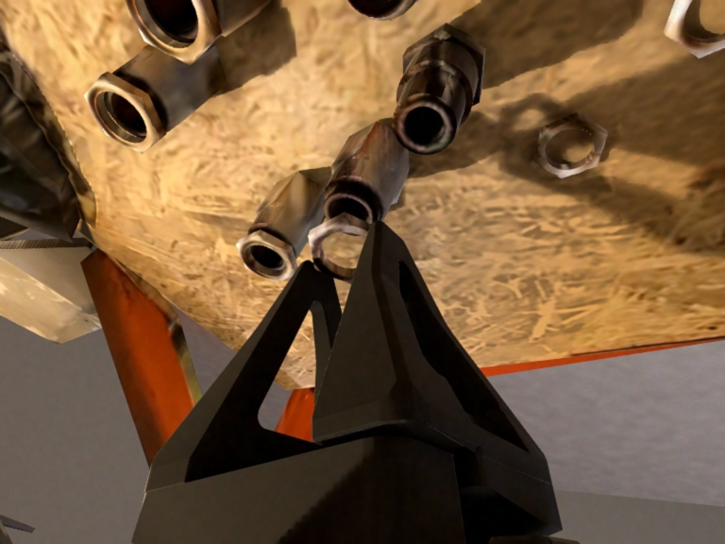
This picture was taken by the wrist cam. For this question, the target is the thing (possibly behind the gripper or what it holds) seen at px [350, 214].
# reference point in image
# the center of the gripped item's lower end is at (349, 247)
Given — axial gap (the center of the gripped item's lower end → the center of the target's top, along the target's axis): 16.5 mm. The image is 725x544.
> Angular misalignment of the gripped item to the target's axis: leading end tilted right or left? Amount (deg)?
left, 7°
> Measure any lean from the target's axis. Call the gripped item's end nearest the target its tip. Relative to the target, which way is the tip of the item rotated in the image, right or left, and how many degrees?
Left, 7 degrees
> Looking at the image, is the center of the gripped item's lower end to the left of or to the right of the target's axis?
right
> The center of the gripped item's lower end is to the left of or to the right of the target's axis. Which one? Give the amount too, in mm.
right, 4.6 mm
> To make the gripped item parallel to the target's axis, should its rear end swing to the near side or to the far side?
far side
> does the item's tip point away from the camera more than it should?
yes
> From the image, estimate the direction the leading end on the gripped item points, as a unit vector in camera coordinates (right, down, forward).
[0.11, -0.67, 0.74]
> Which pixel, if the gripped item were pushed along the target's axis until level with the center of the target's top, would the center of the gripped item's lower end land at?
(362, 217)
